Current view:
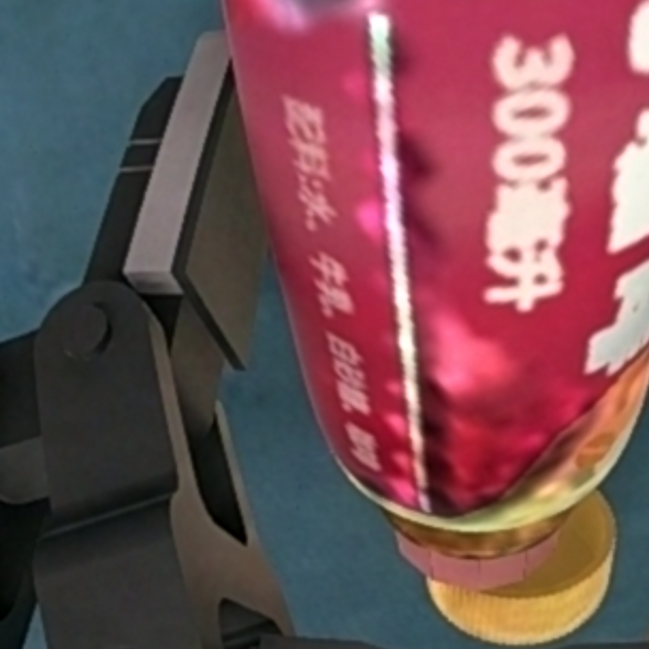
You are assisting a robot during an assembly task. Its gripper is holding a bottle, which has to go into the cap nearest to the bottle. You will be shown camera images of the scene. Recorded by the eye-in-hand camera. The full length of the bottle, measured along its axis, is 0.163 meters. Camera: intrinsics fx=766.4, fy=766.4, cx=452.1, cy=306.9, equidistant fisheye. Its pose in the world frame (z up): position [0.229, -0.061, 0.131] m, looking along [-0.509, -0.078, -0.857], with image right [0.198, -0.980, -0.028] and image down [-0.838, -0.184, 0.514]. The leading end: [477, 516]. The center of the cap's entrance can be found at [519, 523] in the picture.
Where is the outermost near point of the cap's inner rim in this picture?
[520, 591]
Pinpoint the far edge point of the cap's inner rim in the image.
[518, 465]
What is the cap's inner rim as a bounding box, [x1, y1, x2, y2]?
[433, 465, 605, 590]
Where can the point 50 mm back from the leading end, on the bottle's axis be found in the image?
[476, 325]
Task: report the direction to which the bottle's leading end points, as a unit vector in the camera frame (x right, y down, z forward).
[0.03, 0.75, 0.66]
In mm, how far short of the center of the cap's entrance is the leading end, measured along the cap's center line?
4 mm
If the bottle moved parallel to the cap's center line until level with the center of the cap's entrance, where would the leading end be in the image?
[477, 530]
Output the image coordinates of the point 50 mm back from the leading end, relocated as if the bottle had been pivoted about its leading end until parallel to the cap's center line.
[473, 288]
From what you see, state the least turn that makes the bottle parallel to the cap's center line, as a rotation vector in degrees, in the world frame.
[-2, 10, 1]
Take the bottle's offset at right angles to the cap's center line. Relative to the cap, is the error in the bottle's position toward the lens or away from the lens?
Toward the lens
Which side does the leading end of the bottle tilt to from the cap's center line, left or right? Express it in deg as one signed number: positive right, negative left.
-1
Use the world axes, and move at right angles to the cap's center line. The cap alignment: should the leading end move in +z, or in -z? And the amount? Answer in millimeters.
-z, 2 mm
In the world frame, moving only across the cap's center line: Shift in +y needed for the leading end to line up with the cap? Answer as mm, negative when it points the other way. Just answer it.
-8
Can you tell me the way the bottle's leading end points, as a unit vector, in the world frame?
[-0.96, -0.21, -0.18]
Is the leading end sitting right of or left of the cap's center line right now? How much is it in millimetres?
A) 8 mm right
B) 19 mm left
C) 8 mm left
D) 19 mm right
C
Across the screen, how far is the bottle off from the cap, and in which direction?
8 mm to the left
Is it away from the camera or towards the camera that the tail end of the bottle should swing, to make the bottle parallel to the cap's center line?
away
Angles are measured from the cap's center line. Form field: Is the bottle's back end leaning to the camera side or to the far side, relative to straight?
The back end leans 11° to the camera side.
